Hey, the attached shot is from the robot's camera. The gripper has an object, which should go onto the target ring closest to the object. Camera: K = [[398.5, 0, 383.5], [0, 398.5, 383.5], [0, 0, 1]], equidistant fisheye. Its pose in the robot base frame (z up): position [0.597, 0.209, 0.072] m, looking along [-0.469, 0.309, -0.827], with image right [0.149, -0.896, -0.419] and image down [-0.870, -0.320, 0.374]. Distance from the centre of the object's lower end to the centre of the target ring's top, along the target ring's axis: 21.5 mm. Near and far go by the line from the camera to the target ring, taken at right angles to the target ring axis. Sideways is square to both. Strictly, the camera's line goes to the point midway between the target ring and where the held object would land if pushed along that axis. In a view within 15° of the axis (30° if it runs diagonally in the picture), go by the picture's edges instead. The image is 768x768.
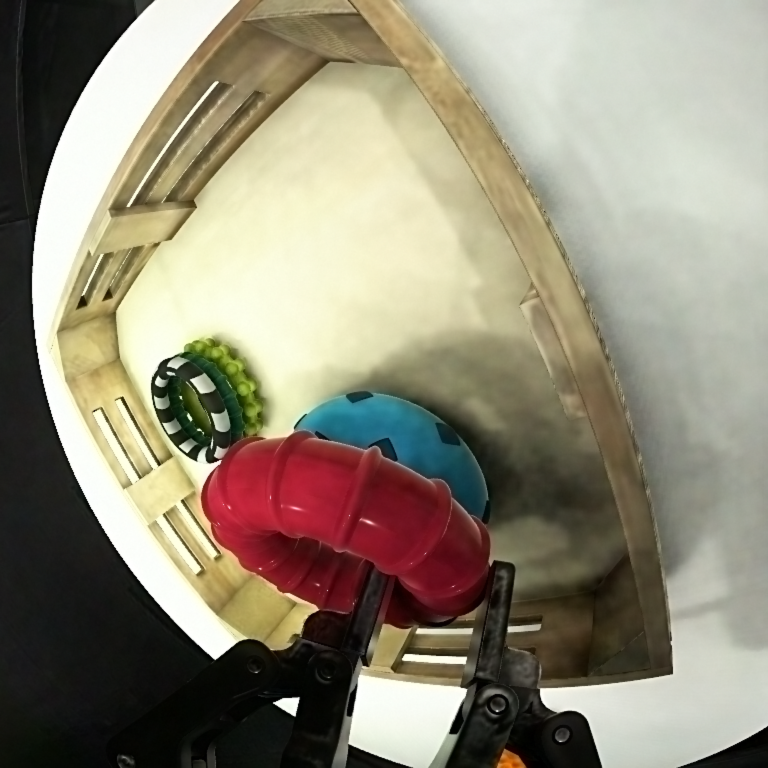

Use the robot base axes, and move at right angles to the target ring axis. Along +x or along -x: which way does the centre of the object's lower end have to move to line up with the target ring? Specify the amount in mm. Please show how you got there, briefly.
Move right ≈ 3.6 mm, along [-0.31, -0.95, 0.00]
Move to the far side ≈ 23.8 mm, along [-0.95, 0.31, 0.00]
x: 3.6 × -0.31 + 23.8 × -0.95 = -23.7 mm
Answer: -x, 23.7 mm

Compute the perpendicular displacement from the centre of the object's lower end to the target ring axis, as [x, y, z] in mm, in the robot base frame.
[-23.7, 4.0, 0.0]

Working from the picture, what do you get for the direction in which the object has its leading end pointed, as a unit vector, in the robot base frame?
[0.26, 0.18, -0.95]

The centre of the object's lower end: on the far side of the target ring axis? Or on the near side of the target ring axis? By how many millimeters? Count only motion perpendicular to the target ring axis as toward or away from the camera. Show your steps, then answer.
Leading end at [355, 513], target ring at [365, 516]
Gap along the axis ≈ 21.5 mm
Pushed straight on, it lands at [381, 479]
Its miss has a component of 39.7 px to the near side
Scale that way ≈ 1.67 px/mm
Offset = 39.7 / 1.67 = 23.8 mm
Answer: near side, 23.8 mm

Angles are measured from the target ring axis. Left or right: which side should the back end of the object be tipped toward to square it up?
Left

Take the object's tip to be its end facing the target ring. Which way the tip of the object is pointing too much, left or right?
It points too much to the left.

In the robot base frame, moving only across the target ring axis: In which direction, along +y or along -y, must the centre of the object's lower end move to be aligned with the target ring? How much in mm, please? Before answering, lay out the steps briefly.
Move right ≈ 3.6 mm, along [-0.31, -0.95, 0.00]
Move to the far side ≈ 23.8 mm, along [-0.95, 0.31, 0.00]
y: 3.6 × -0.95 + 23.8 × 0.31 = 4.0 mm
Answer: +y, 4.0 mm

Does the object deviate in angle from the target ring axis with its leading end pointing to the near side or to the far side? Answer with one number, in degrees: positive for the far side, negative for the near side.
-11

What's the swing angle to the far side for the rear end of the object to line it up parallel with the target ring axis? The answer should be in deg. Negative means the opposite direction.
-11
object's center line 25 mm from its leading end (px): [329, 578]
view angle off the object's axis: 63 deg
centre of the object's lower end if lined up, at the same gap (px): [339, 550]
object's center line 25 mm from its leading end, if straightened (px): [316, 563]
